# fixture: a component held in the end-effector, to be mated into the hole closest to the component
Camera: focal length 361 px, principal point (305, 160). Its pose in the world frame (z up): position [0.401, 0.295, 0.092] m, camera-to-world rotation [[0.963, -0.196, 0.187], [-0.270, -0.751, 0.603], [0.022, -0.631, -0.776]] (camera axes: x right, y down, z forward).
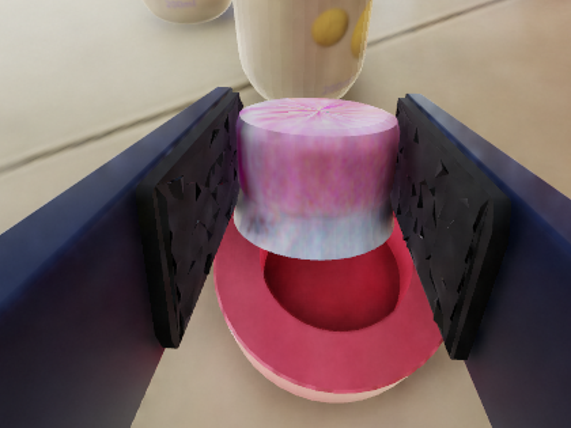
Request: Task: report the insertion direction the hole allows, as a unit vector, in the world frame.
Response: [0.00, 0.00, -1.00]
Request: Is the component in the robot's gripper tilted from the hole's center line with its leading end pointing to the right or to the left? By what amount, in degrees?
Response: right, 4°
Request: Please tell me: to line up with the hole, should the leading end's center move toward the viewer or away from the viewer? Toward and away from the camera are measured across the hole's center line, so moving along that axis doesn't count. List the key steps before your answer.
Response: Leading end at (313, 212), hole at (336, 250)
Gap along the axis ≈ 15.4 mm
Pushed straight in, it lands at (311, 240)
Its miss has a component of 5.6 px away from the viewer
Scale that way ≈ 3.33 px/mm
Offset = 5.6 / 3.33 = 1.7 mm
Answer: toward
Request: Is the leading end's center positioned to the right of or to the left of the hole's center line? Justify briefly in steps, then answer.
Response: Leading end at (313, 212), hole at (336, 250)
Gap along the axis ≈ 15.4 mm
Pushed straight in, it lands at (311, 240)
Its miss has a component of 25.4 px to the left
Scale that way ≈ 3.63 px/mm
Offset = 25.4 / 3.63 = 7.0 mm
Answer: left
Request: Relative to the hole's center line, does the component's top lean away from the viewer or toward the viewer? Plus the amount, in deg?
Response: away, 30°
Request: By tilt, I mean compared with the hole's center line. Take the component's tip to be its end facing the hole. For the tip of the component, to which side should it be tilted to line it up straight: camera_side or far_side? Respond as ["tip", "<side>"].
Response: ["tip", "far_side"]
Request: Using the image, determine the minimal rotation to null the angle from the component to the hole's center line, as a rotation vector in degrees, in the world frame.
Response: [29, -9, 0]
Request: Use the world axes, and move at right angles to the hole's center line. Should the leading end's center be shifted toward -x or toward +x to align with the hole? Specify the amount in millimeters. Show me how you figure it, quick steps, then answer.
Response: Move to the right ≈ 7.0 mm, along [0.91, -0.42, 0.00]
Move away from the viewer ≈ -1.7 mm, along [0.42, 0.91, 0.00]
x: 7.0 × 0.91 + -1.7 × 0.42 = 5.7 mm
Answer: +x, 5.7 mm
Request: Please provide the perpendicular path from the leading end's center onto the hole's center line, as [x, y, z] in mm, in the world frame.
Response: [5.7, -4.4, 0.0]
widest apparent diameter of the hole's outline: 155 px
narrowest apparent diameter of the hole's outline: 142 px
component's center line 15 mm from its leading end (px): (316, 154)
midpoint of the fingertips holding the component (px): (316, 143)
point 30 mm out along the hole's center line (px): (348, 187)
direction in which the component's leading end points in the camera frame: [-0.04, 0.94, 0.35]
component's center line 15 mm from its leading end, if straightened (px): (316, 175)
